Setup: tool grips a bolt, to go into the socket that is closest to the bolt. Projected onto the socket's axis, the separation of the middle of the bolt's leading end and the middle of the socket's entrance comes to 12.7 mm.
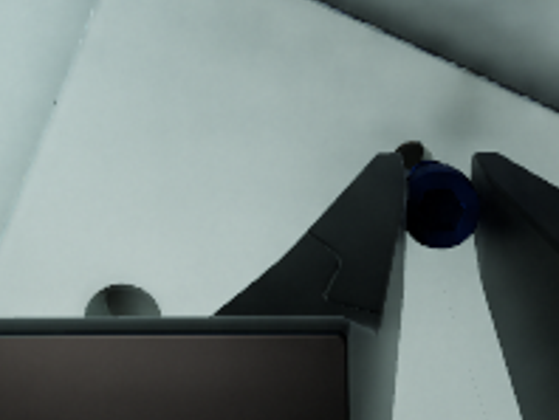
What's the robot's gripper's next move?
Tilt the bolt's back end 6° right, pivoting on its leading end. Move the bolt 2 mm left and 1 mm up in the image. Then guide it straight in.
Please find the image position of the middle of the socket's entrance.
[412, 162]
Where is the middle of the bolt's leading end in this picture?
[429, 179]
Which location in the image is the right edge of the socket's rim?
[433, 161]
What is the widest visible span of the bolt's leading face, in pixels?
41
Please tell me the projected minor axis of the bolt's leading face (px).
40
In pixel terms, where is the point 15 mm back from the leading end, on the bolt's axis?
[434, 193]
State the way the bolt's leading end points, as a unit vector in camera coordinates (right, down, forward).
[0.05, -0.10, 0.99]
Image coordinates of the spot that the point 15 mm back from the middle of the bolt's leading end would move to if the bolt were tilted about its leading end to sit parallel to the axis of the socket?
[442, 196]
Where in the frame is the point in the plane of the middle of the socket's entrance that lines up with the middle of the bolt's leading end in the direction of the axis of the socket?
[420, 167]
